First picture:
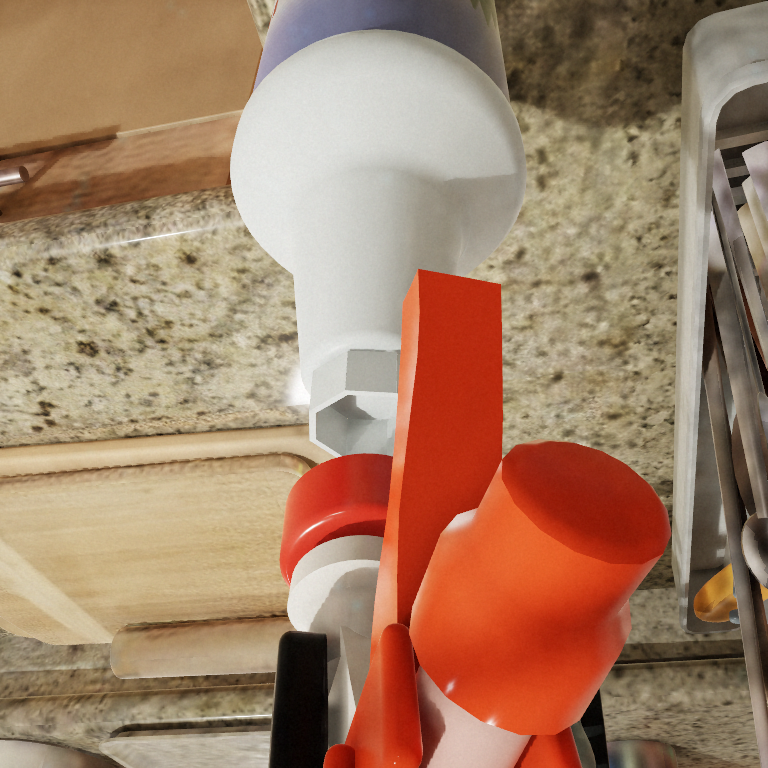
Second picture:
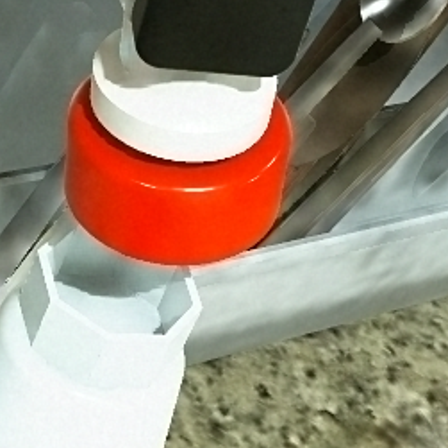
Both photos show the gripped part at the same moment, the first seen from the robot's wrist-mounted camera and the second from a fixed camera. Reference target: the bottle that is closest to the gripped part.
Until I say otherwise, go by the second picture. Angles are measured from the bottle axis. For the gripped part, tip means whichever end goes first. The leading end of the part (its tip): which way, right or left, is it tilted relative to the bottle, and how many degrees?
Right, 13°
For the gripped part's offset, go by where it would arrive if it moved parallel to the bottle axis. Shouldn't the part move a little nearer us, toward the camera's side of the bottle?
Yes
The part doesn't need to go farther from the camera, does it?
No, it doesn't.
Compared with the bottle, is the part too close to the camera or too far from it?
Too far
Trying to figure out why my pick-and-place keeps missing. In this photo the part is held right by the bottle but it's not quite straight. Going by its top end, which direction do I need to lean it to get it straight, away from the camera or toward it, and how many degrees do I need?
Away from the camera, 6°
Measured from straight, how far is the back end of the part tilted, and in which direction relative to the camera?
6°, toward the camera
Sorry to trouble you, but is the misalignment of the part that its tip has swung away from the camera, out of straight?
Yes
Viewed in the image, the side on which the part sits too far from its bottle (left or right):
Right
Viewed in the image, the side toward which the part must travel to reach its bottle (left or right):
Left
